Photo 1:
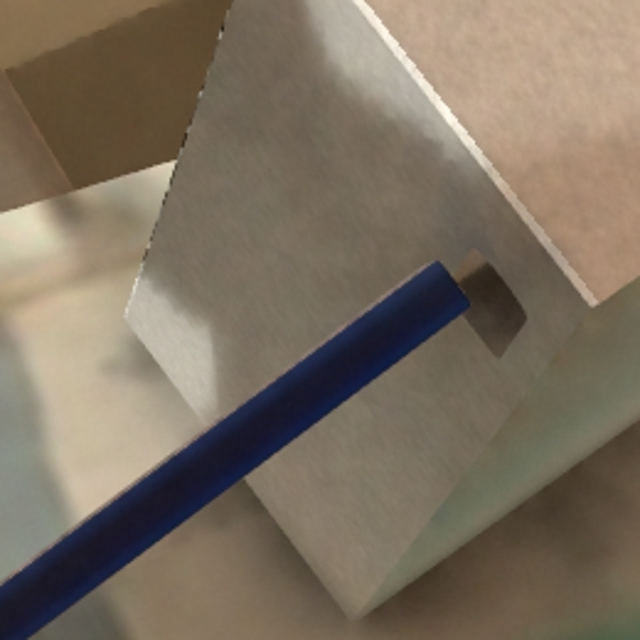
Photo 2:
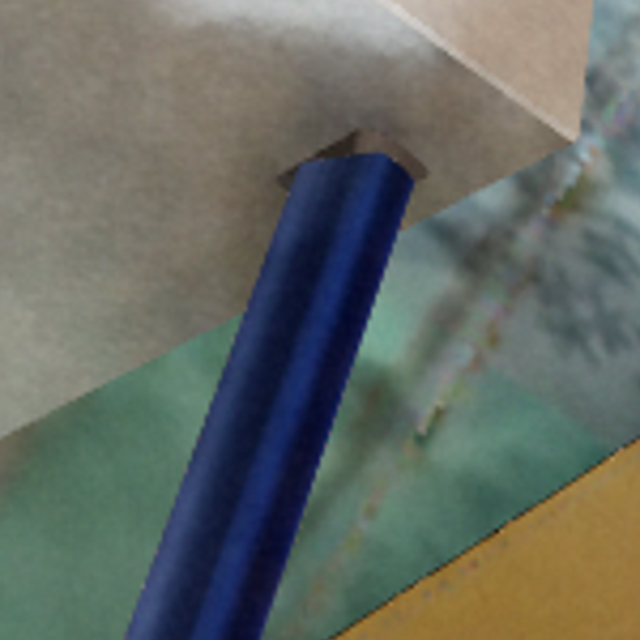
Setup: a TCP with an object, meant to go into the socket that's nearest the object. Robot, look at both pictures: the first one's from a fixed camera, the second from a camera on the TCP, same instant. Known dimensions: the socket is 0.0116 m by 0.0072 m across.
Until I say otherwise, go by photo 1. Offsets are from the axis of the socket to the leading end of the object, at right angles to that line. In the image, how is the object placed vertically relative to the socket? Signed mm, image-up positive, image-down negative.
+2.9 mm

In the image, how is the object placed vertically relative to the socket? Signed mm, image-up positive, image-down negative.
+2.9 mm

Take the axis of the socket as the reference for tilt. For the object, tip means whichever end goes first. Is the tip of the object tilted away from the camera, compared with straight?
No

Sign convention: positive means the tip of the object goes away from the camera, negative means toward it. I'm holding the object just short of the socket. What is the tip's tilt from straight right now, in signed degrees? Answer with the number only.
-13

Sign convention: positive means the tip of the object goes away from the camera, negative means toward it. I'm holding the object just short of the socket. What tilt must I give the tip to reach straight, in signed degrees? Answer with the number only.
13

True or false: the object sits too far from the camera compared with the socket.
False

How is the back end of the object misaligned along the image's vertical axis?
Tilted down

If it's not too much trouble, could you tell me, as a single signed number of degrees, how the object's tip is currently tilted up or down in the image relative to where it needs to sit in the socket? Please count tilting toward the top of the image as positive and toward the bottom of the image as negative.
+2°
